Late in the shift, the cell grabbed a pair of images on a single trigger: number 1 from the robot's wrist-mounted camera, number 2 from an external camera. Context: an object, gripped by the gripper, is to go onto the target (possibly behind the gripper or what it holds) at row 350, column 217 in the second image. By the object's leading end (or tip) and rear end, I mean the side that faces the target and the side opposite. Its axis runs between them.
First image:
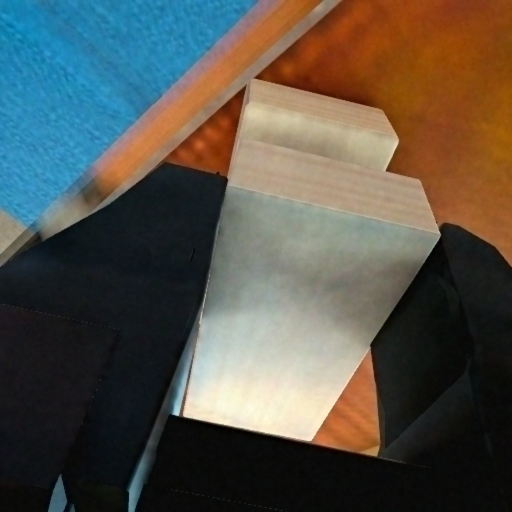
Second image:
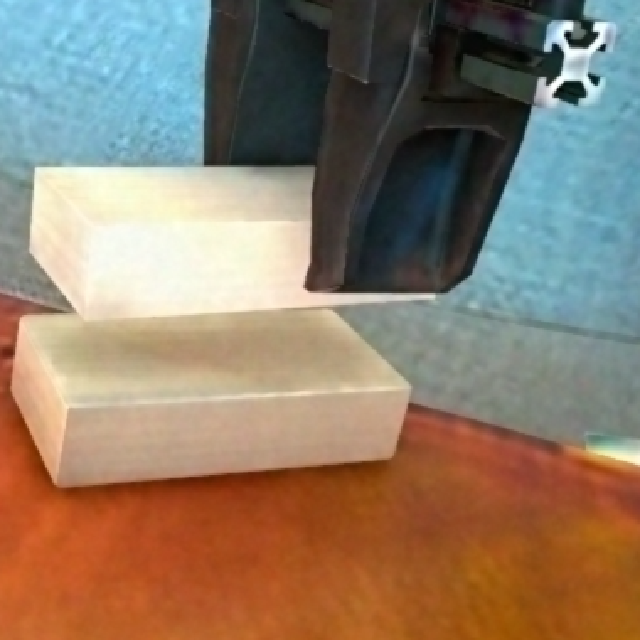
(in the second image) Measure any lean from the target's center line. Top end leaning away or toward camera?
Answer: away

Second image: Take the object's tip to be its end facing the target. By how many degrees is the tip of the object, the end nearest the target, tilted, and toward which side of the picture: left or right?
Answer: 4° to the right

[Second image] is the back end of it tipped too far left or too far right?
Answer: left
